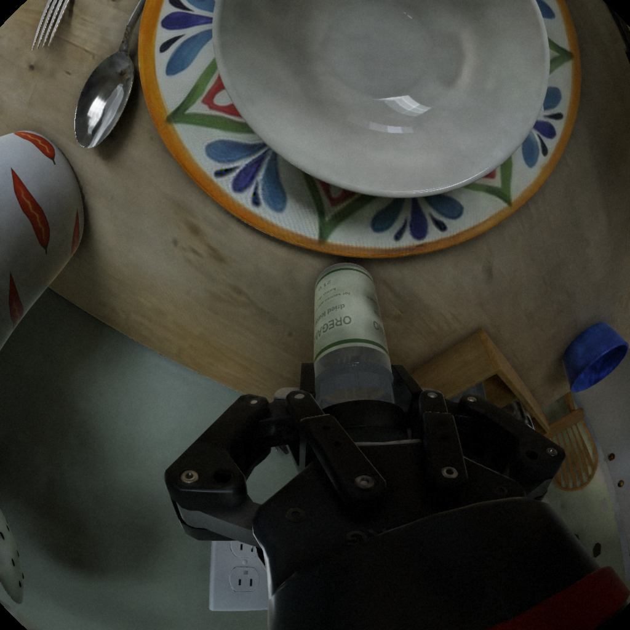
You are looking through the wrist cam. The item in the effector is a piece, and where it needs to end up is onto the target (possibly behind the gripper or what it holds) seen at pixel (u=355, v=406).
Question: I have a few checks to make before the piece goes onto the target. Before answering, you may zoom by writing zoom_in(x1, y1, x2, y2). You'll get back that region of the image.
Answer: zoom_in(280, 330, 440, 490)
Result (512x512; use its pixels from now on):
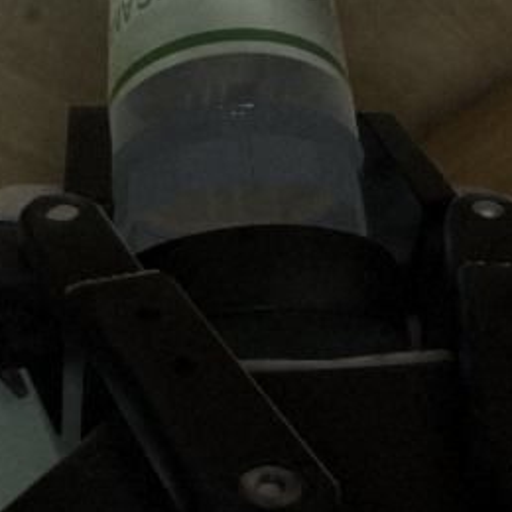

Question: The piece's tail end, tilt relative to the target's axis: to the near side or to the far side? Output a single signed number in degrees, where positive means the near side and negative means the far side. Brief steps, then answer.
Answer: If it were straight, the piece would be seen about 65° from end-on
It's seen about 65° from end-on
Its tail end leans 65 - 65 = 0°
So: 0

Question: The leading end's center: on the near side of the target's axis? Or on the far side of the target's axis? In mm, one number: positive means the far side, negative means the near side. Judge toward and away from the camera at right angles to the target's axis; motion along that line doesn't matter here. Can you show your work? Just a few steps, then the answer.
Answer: Leading end at [248, 298], target at [242, 244]
Gap along the axis ≈ 11.7 mm
Pushed straight on, it lands at [242, 236]
Its miss has a component of 8.0 px to the near side
Scale that way ≈ 2.72 px/mm
Offset = 8.0 / 2.72 = 2.9 mm
So: -2.9

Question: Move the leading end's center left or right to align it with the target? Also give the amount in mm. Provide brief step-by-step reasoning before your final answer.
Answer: Leading end at [248, 298], target at [242, 244]
Gap along the axis ≈ 11.7 mm
Pushed straight on, it lands at [242, 236]
Its miss has a component of 0.9 px right
Scale that way ≈ 5.85 px/mm
Offset = 0.9 / 5.85 = 0.2 mm
So: 0.2 mm left

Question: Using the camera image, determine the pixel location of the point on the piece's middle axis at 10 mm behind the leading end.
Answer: [253, 354]

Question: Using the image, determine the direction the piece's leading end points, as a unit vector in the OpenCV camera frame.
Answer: [-0.01, -0.69, 0.72]

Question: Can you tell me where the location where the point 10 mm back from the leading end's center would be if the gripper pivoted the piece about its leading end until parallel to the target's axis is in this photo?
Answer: [252, 354]
